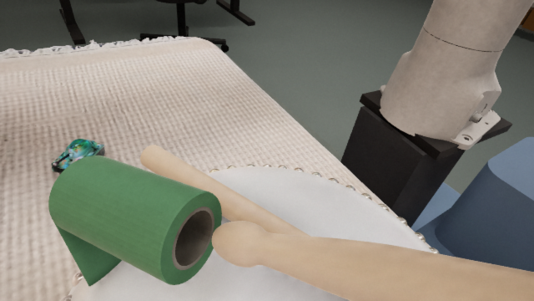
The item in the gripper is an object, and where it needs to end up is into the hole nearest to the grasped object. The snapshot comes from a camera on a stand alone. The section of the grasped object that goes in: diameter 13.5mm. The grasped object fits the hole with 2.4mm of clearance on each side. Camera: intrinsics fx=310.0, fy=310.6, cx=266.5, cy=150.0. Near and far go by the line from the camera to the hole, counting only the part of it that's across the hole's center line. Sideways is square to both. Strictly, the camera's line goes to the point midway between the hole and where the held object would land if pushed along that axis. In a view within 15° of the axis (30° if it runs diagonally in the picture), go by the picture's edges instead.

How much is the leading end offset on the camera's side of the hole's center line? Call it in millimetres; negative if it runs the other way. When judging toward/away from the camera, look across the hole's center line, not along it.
-2
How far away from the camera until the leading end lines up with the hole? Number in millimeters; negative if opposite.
-2
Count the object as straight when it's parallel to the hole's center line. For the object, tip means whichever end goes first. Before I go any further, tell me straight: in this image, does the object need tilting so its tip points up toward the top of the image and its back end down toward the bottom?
Yes
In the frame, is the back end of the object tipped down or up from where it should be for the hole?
up
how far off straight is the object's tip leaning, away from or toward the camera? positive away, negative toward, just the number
+10°
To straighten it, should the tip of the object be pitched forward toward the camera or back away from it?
The tip should be pitched forward toward the camera.
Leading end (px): [216, 236]
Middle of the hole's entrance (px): [195, 237]
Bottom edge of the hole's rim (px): [182, 266]
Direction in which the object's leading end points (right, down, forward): [-0.86, -0.05, 0.50]
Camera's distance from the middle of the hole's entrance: 10.7 cm
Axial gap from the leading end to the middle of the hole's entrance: 6 mm
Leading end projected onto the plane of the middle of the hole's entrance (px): [201, 230]
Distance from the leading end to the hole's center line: 3 mm
